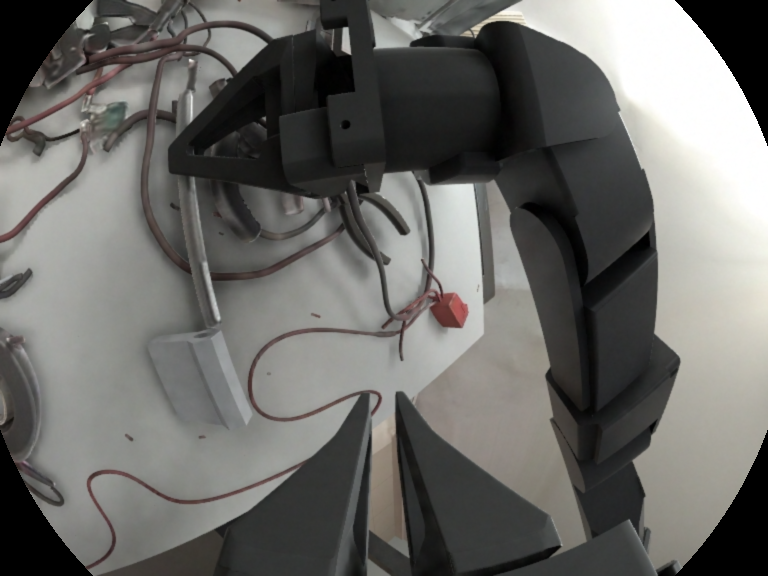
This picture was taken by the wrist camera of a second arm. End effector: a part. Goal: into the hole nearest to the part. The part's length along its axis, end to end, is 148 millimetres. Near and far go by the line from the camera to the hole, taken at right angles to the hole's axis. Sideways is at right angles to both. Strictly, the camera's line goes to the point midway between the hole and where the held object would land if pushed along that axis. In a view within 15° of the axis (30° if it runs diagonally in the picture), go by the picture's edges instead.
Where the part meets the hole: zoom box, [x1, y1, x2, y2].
[150, 260, 260, 370]
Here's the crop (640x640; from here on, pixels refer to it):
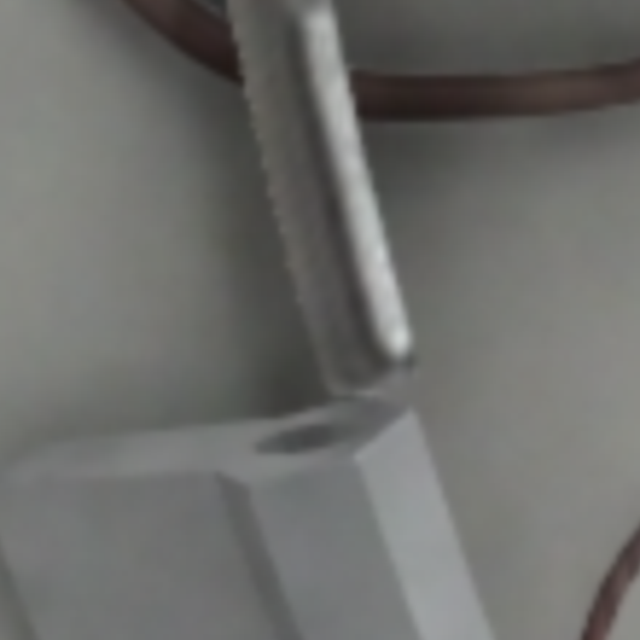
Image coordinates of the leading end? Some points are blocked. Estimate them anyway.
[375, 395]
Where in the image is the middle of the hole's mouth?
[308, 437]
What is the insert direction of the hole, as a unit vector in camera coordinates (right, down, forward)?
[0.13, 0.96, 0.25]
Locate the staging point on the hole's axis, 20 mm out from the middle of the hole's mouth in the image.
[242, 214]
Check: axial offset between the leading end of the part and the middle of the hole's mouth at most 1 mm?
Yes
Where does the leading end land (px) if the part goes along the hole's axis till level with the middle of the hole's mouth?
[377, 402]
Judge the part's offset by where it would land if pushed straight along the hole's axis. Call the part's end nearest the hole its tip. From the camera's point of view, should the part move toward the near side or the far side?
Toward the near side.
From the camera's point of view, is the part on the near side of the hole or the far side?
The far side.
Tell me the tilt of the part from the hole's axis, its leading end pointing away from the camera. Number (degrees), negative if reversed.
1
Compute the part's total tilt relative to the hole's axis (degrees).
1°
